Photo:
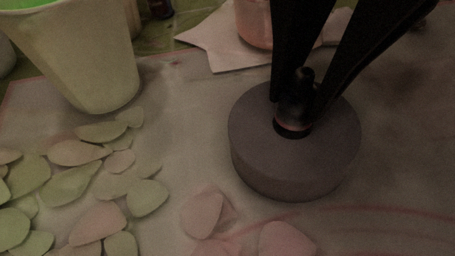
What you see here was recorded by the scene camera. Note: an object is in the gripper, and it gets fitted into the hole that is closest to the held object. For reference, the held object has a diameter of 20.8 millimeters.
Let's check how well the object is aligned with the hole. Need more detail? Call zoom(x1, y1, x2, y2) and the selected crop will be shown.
zoom(250, 50, 370, 170)
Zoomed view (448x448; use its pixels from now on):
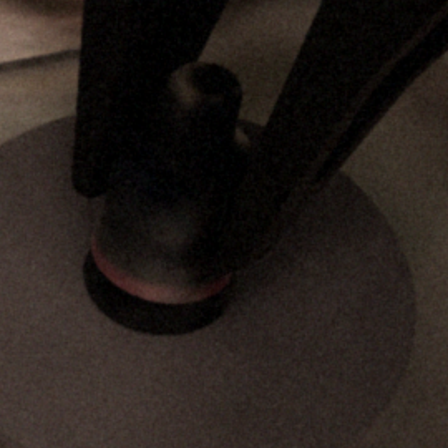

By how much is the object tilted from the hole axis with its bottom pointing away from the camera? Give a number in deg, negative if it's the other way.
-10.0

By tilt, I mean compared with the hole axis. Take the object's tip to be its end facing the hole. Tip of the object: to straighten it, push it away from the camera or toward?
Away

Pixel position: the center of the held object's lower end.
(161, 256)

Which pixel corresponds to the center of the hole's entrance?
(159, 273)

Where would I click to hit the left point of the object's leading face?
(91, 242)

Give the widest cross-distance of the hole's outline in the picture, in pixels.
154 px

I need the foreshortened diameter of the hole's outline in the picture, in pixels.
118 px

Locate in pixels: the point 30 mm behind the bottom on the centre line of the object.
(205, 86)

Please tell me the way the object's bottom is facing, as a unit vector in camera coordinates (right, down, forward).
[-0.05, 0.72, 0.69]

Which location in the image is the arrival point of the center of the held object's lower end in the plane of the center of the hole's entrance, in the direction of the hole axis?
(159, 271)

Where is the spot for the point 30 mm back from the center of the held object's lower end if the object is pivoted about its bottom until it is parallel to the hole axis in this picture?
(182, 109)
